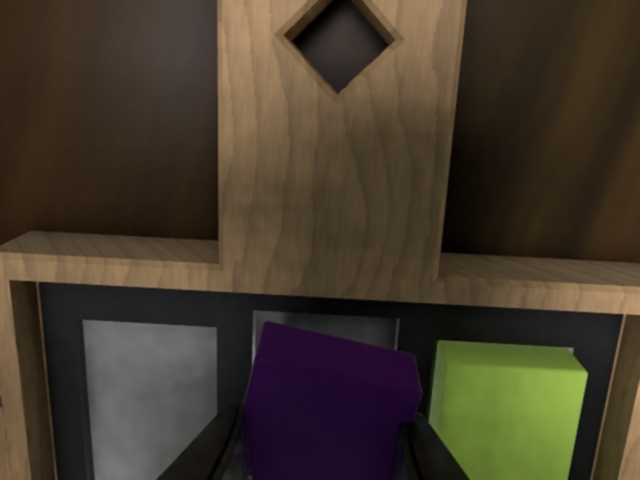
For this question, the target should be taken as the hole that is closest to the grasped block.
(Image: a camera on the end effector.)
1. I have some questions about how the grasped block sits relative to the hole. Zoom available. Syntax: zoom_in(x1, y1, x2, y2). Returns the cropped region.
zoom_in(110, 160, 420, 470)
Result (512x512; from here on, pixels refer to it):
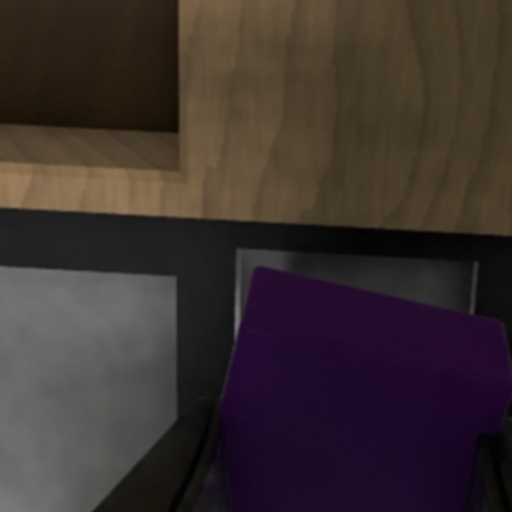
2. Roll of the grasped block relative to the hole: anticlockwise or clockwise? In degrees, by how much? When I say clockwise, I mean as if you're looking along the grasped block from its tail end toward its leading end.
Clockwise, 12°
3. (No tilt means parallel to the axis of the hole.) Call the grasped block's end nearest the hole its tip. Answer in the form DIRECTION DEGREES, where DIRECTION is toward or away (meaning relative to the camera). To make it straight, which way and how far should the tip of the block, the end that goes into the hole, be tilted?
away 8
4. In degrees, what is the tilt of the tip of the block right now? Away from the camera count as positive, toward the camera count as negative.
-8°
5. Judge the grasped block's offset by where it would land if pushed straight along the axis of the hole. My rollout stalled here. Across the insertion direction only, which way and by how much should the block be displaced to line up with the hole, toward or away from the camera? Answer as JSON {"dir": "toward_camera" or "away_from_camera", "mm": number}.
{"dir": "away_from_camera", "mm": 4.6}
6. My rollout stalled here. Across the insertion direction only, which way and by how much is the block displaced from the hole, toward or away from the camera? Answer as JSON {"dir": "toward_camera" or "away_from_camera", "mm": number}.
{"dir": "toward_camera", "mm": 4.6}
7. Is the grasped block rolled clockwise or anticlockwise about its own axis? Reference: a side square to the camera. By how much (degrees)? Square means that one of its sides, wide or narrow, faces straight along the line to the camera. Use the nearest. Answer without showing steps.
Clockwise, 12°
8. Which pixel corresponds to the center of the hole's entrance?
(351, 363)
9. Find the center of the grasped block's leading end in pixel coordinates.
(349, 390)
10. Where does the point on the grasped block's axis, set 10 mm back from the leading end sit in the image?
(346, 455)
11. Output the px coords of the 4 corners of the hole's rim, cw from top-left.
(234, 247), (479, 261), (460, 473), (232, 458)
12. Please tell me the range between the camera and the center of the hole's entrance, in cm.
12.3 cm
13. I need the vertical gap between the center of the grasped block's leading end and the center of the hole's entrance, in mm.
13.9 mm
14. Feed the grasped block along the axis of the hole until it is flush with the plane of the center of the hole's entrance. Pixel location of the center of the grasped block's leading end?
(354, 331)
